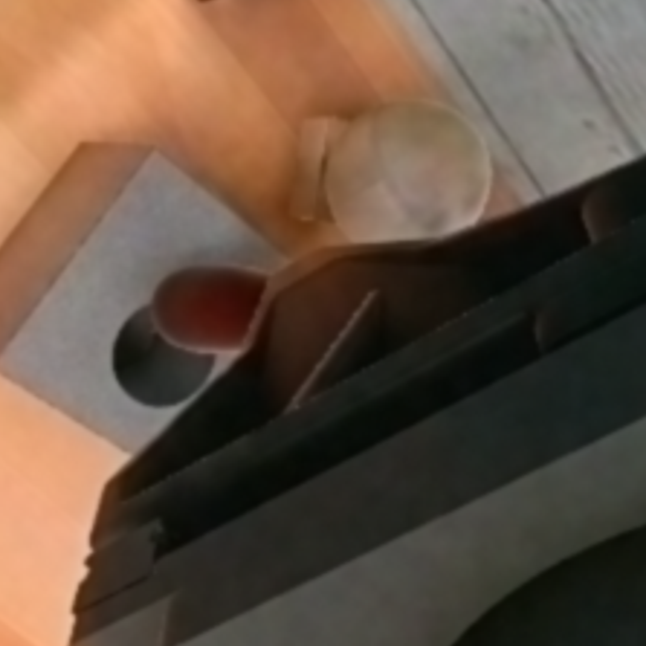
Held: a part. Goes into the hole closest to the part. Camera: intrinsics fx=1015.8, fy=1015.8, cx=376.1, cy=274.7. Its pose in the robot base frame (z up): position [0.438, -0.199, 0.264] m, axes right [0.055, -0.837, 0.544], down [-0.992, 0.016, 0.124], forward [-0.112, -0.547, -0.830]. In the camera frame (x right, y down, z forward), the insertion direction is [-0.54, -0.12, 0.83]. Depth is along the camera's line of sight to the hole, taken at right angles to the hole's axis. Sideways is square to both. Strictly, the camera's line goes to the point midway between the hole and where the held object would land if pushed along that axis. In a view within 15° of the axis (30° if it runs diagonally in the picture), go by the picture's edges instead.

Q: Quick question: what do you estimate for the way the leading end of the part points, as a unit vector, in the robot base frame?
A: [-0.14, 0.07, -0.99]
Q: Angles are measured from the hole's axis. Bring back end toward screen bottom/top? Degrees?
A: Toward screen bottom, 9°
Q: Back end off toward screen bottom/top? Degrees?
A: Toward screen top, 9°
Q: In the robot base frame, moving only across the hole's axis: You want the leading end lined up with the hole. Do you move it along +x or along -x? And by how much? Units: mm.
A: -x, 10.5 mm
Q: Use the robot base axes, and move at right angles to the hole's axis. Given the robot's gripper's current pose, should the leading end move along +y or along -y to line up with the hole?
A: +y
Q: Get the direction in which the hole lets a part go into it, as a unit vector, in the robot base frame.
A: [0.00, 0.00, -1.00]
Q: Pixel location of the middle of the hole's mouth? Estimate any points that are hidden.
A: (165, 353)
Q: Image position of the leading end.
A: (184, 307)
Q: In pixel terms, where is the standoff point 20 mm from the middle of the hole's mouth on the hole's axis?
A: (201, 372)
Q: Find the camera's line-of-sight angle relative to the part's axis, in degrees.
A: 26°
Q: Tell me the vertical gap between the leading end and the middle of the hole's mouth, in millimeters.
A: 1.6 mm
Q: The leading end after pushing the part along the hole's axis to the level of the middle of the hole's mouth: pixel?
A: (182, 306)
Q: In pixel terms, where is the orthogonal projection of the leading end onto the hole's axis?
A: (168, 355)
